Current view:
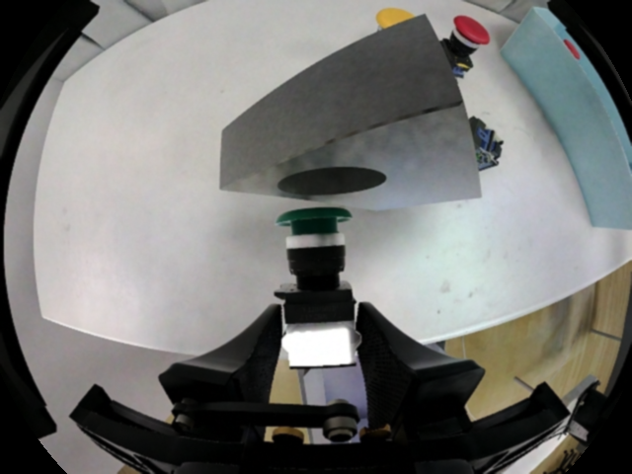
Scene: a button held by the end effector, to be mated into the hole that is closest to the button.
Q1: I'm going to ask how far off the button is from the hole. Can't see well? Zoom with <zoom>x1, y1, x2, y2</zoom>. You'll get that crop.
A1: <zoom>140, 80, 470, 410</zoom>
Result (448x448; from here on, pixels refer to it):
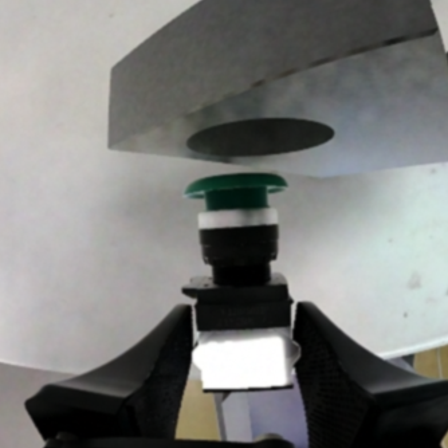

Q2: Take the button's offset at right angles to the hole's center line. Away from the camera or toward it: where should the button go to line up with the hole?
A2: Toward it

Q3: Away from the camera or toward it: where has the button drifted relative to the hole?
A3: Away from it

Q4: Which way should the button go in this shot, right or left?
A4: It should go right.

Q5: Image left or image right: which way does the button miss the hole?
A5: Image left

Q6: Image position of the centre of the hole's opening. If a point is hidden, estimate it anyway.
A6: (260, 141)

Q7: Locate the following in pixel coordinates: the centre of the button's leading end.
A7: (236, 177)

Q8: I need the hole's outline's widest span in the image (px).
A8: 148

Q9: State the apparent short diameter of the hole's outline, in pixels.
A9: 37

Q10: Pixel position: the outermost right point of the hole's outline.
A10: (332, 138)

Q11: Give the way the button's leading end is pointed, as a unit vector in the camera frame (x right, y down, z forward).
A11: [-0.06, -1.00, 0.03]

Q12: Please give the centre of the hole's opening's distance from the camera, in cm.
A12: 9.5 cm

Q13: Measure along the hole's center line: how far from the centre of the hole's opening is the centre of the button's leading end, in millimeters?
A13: 6.9 mm

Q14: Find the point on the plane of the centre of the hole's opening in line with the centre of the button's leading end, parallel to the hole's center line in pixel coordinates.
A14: (234, 159)
